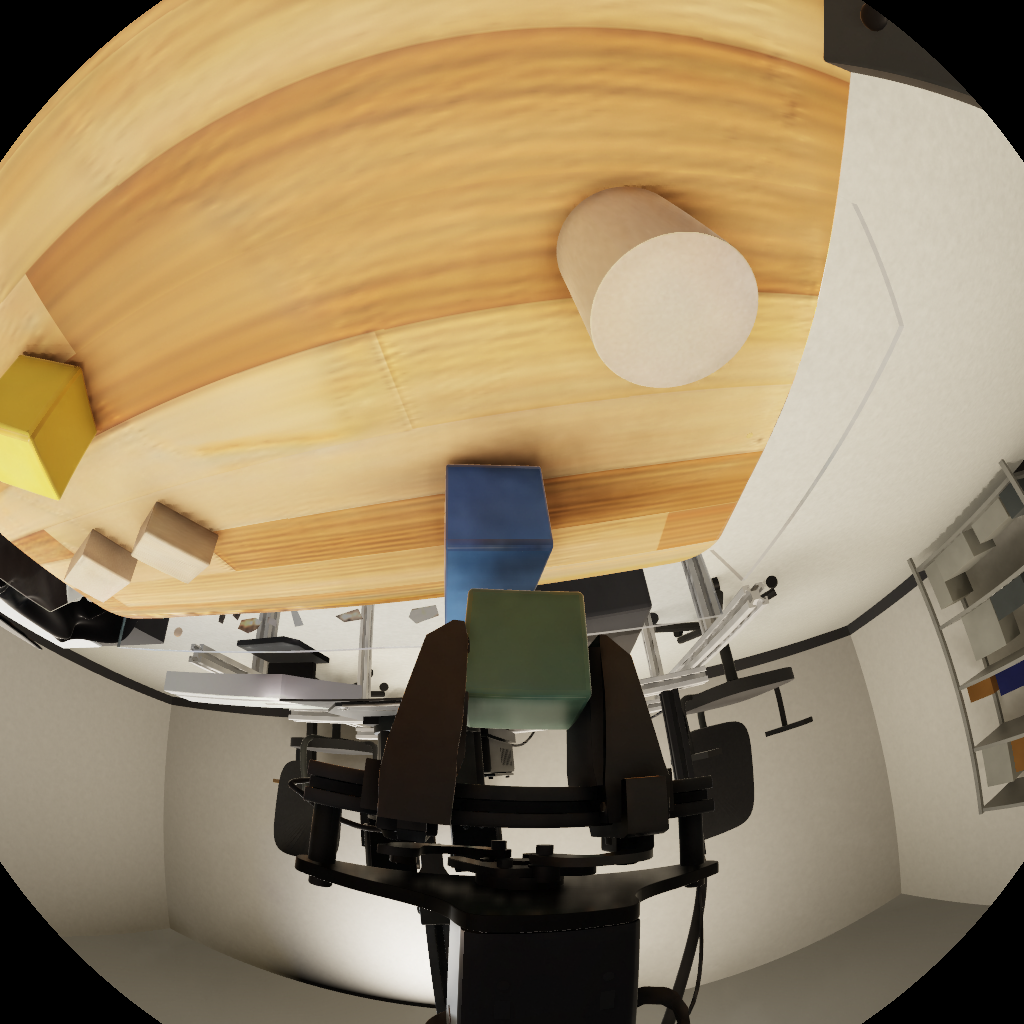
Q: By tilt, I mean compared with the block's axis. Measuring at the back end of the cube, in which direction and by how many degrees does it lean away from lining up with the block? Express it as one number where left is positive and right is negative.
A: +6°
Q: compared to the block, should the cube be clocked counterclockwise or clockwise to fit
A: clockwise
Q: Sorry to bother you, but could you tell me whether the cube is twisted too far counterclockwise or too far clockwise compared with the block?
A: Counterclockwise
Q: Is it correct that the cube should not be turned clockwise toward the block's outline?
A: No
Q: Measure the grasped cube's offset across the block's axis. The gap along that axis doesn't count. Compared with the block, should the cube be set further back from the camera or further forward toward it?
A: Further back
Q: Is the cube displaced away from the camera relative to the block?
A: No
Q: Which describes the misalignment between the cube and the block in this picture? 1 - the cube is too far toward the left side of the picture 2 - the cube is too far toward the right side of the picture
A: 2
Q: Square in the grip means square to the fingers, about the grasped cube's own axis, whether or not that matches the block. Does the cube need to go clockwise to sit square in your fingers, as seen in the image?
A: Yes
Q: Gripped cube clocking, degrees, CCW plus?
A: +7°
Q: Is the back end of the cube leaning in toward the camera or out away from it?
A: toward
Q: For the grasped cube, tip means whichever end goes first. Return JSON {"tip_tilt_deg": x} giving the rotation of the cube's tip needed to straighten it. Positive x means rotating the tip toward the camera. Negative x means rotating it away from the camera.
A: {"tip_tilt_deg": 9}
